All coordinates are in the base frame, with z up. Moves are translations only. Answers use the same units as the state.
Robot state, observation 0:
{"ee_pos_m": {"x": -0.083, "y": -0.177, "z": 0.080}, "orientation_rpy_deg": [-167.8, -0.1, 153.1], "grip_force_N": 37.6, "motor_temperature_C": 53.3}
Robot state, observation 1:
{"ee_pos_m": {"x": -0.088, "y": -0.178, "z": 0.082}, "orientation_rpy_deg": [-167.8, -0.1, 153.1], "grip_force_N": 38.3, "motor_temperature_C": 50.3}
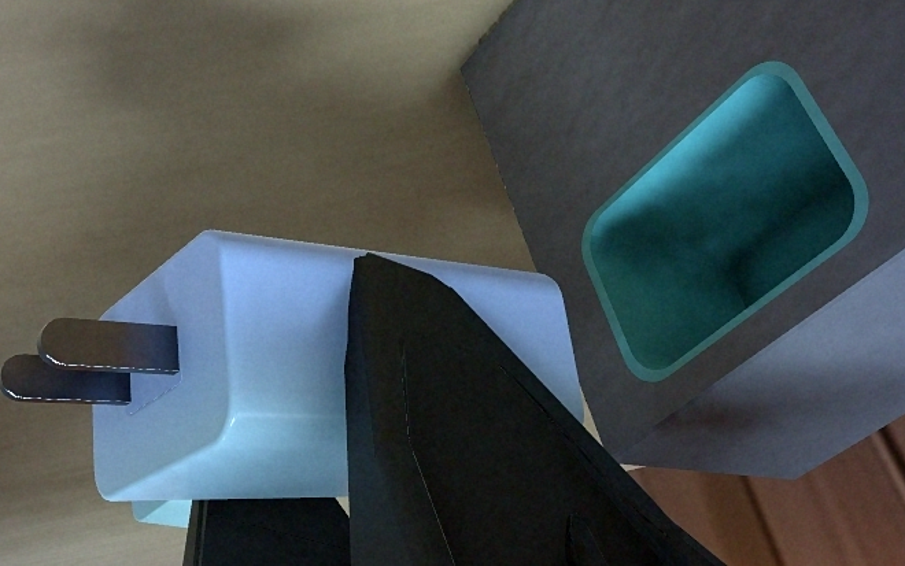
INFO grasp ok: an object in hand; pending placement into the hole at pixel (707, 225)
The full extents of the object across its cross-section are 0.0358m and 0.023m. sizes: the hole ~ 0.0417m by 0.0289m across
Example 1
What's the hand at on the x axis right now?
-0.088
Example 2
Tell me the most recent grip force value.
38.3 N
